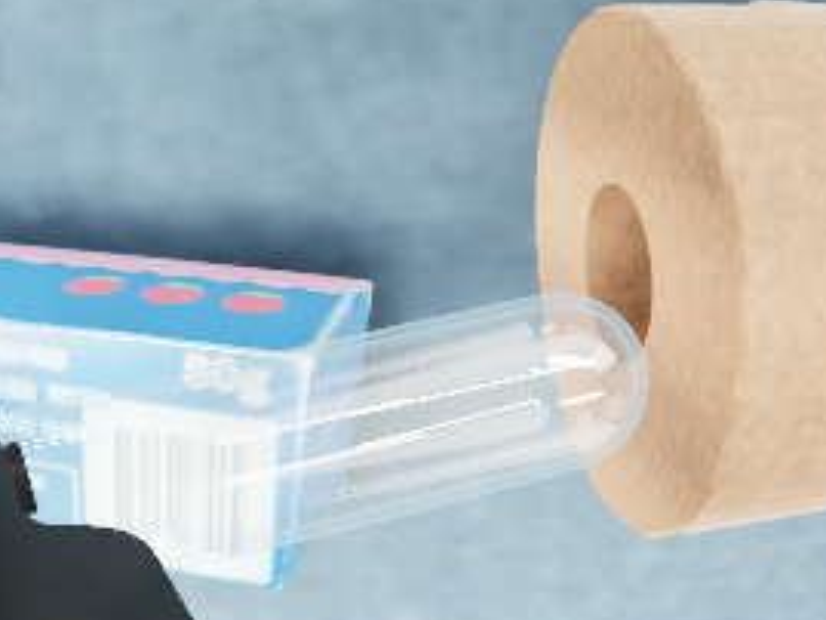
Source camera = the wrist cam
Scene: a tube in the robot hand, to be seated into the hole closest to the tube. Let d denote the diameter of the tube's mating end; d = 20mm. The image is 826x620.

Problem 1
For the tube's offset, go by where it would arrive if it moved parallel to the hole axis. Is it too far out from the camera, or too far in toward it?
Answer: Too far in toward the camera, 6.2 mm.

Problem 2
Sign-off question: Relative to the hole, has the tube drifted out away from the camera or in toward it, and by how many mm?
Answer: In toward the camera, 6.2 mm

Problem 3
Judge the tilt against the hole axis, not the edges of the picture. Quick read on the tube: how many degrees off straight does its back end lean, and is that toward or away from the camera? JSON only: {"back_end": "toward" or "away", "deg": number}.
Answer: {"back_end": "toward", "deg": 7}

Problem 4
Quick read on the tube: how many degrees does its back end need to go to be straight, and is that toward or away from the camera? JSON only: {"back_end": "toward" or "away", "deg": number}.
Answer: {"back_end": "away", "deg": 7}

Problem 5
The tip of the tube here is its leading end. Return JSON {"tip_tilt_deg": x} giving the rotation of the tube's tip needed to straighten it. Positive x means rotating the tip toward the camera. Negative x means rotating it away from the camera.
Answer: {"tip_tilt_deg": 7}

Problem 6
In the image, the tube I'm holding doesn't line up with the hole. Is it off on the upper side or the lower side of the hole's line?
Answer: lower

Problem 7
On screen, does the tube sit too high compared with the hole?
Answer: No

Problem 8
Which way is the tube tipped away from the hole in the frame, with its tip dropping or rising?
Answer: rising

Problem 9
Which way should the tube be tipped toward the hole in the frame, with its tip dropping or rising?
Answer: dropping

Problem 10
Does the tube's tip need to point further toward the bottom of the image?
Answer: Yes
